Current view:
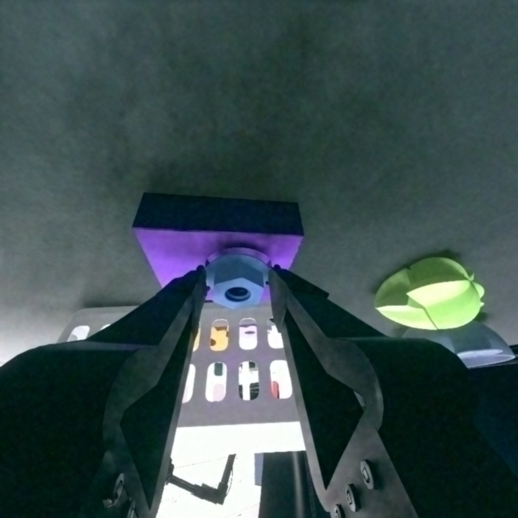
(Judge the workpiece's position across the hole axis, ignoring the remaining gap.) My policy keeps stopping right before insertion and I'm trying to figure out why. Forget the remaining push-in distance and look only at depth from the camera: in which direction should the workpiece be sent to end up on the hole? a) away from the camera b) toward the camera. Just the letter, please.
a
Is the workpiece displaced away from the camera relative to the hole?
No
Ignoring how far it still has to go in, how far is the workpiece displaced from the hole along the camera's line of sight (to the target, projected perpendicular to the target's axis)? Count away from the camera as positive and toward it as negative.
-8.9 mm
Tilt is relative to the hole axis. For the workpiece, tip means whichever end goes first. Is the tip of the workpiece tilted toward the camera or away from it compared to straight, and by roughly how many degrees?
Away from the camera, 10.0°
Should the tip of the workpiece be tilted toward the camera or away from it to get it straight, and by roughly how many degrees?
Toward the camera, 10.0°
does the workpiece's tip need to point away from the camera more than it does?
no
